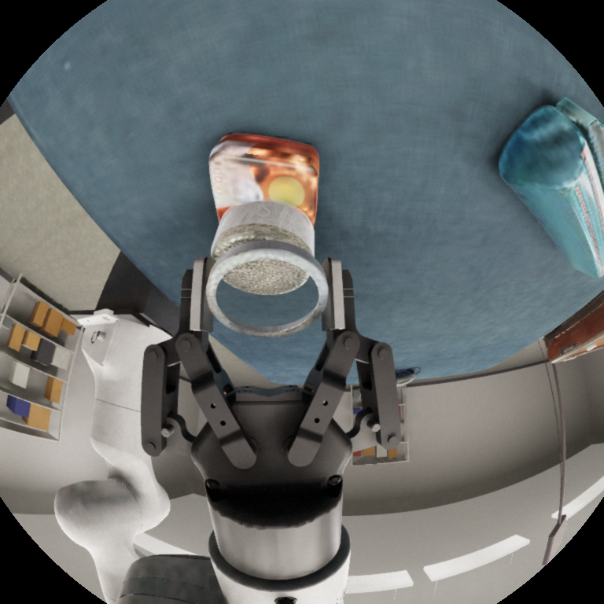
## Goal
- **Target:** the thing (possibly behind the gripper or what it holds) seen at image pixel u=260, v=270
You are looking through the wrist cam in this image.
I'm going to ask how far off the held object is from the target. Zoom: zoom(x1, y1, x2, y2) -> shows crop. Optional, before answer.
zoom(200, 170, 420, 390)
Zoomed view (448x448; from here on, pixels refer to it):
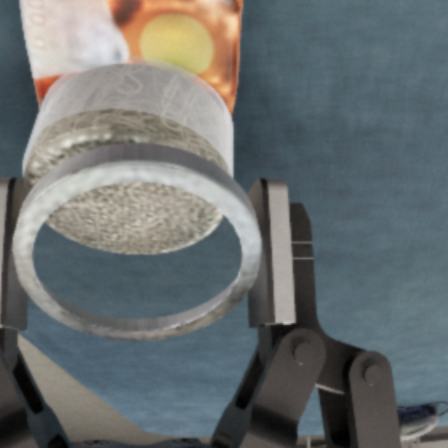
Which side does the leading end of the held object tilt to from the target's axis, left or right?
Left
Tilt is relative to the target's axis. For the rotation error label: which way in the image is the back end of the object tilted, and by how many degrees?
Right, 4°
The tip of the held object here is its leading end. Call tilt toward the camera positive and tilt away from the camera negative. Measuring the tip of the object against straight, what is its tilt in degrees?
-16°
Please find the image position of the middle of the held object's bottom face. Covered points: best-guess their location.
[137, 246]
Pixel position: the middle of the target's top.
[123, 204]
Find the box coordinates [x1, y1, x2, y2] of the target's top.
[23, 132, 227, 256]
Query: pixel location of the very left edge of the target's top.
[23, 192]
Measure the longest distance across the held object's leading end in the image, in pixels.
240
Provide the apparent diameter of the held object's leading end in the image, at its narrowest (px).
178
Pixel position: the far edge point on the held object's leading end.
[129, 320]
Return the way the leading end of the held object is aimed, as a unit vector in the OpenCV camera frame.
[-0.10, -0.72, 0.69]
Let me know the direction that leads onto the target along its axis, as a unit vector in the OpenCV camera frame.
[0.03, -0.87, 0.48]
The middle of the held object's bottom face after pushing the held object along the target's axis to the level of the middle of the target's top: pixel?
[142, 206]
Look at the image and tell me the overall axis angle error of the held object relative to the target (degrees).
16
